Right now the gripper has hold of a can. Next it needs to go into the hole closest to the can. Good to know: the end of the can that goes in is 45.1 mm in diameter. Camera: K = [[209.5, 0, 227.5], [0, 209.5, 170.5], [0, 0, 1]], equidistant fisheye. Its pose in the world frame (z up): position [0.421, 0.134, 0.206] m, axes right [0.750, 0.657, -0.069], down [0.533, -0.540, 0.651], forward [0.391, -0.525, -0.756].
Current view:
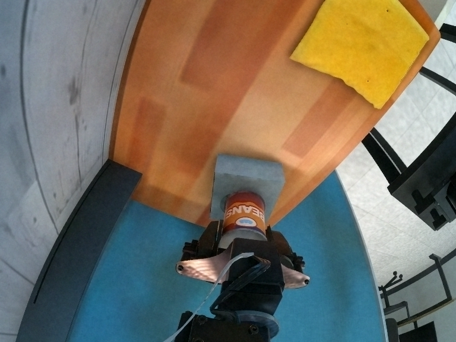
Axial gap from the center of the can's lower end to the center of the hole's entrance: 4.9 mm
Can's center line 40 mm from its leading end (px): (243, 232)
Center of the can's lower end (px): (244, 206)
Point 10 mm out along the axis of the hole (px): (239, 212)
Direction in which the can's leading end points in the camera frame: [0.09, -0.50, 0.86]
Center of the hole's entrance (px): (239, 205)
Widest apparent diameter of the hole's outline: 40 px
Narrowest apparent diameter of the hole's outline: 26 px
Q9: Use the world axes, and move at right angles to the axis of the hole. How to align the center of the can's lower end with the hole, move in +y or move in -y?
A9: -y
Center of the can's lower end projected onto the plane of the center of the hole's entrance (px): (244, 203)
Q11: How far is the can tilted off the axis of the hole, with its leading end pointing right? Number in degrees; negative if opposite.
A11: +1
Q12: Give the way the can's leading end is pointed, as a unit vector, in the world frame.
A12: [0.14, -0.13, -0.98]
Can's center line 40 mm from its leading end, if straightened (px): (244, 237)
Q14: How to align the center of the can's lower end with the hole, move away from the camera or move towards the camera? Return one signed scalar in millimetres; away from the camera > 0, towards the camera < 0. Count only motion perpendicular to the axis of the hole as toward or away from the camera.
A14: +5.1
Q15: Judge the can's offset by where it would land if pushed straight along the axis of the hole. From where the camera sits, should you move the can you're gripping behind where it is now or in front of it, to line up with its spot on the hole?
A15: Behind
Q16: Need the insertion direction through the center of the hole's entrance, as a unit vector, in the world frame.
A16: [0.00, 0.00, -1.00]
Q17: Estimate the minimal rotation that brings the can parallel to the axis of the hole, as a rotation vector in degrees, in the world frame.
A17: [8, 8, 0]
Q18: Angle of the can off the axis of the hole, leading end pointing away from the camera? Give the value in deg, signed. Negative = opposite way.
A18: +11
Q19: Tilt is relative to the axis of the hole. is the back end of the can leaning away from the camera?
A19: no
